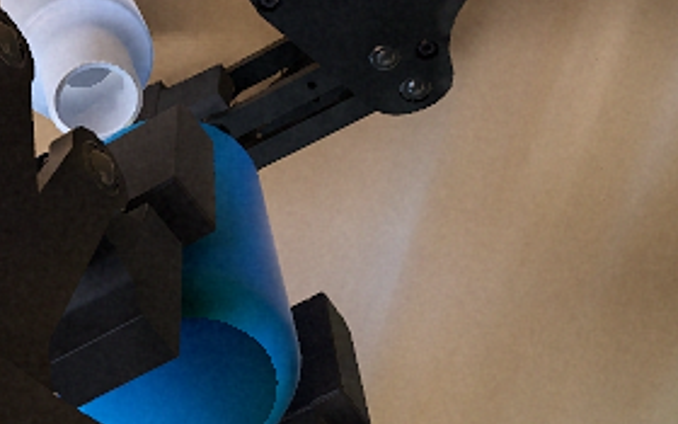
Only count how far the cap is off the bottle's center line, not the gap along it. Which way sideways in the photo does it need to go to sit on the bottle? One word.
left
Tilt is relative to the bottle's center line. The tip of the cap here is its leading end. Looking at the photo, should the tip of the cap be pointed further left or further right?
It should be pointed further left.
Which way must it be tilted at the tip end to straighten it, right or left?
left
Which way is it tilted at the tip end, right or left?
right
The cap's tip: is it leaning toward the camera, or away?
away
